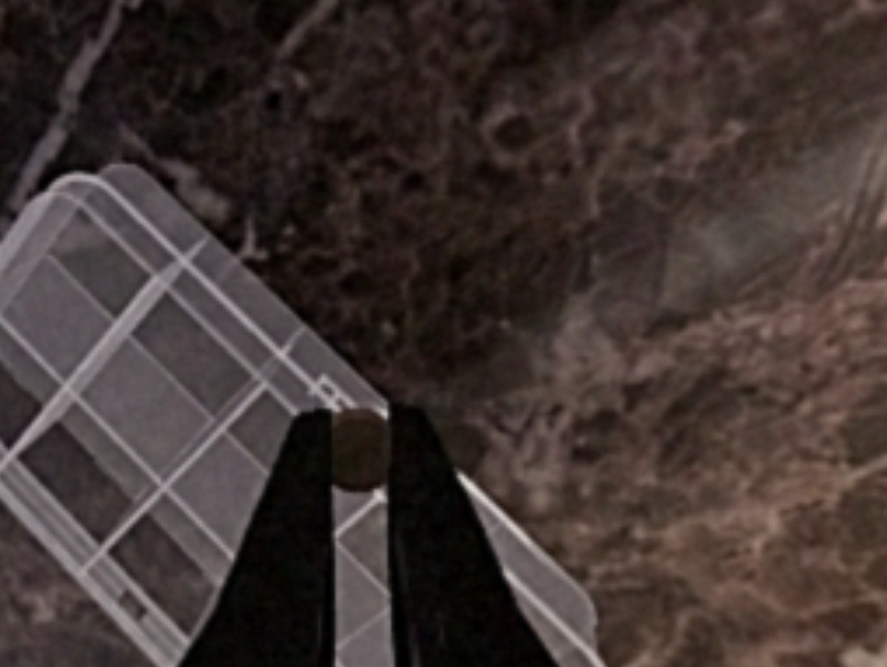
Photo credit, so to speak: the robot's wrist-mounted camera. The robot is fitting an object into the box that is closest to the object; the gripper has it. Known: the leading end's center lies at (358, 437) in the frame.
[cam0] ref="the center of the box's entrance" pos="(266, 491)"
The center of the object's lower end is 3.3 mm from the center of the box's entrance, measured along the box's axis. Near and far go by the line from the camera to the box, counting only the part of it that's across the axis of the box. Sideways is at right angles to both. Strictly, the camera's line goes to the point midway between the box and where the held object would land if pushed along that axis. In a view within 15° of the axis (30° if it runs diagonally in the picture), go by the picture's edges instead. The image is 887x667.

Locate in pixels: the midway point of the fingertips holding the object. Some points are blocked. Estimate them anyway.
(358, 442)

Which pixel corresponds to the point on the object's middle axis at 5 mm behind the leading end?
(358, 459)

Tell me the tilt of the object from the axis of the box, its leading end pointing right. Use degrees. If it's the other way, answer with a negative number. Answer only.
-13

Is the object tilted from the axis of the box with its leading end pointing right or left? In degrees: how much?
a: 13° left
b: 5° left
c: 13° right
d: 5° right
a

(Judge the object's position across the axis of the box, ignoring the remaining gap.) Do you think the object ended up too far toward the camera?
Yes

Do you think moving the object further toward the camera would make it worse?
Yes

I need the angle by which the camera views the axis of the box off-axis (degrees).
45

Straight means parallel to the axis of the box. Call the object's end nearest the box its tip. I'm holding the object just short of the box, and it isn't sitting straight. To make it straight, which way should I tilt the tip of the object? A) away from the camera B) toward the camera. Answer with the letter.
B

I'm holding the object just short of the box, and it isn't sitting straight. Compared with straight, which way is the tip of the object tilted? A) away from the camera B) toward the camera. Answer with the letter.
A

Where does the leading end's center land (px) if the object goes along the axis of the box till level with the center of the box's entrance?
(363, 424)
